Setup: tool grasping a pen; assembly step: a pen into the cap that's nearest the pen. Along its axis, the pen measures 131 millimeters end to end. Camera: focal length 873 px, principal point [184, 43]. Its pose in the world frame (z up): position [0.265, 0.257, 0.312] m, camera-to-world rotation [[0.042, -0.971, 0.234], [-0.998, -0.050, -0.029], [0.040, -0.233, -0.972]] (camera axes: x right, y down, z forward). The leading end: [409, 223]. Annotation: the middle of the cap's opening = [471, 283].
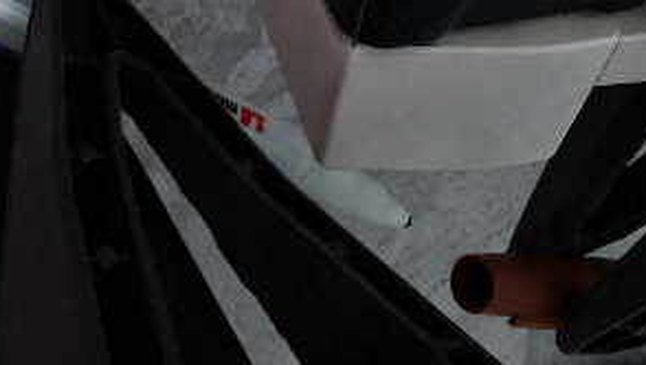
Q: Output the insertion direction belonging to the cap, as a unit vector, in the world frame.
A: [0.00, -0.90, -0.44]
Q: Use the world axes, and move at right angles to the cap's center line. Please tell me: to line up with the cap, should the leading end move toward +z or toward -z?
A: -z
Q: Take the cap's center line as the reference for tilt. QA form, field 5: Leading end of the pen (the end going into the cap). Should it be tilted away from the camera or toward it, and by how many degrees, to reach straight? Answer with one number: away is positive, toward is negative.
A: -7°
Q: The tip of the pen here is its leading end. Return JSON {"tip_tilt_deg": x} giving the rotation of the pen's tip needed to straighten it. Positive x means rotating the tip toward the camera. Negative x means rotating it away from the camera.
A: {"tip_tilt_deg": 7}
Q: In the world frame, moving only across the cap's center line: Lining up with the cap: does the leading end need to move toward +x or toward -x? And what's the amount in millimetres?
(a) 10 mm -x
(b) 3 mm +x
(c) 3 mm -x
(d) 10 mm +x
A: a
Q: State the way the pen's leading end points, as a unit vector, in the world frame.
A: [-0.28, -0.80, -0.53]
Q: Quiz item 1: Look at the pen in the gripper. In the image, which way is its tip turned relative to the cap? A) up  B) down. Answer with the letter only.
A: B
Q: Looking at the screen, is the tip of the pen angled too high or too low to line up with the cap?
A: Too low
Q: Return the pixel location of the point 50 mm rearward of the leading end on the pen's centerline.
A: [193, 110]
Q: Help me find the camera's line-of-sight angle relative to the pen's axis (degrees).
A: 44°
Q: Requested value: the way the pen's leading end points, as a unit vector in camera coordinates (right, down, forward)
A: [0.77, 0.44, 0.47]
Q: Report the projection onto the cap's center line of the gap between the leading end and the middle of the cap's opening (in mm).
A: 16 mm
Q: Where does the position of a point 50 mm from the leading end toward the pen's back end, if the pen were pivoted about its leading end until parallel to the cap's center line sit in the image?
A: [156, 205]
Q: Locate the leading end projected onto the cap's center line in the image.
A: [403, 281]
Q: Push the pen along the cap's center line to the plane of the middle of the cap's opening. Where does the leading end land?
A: [476, 228]
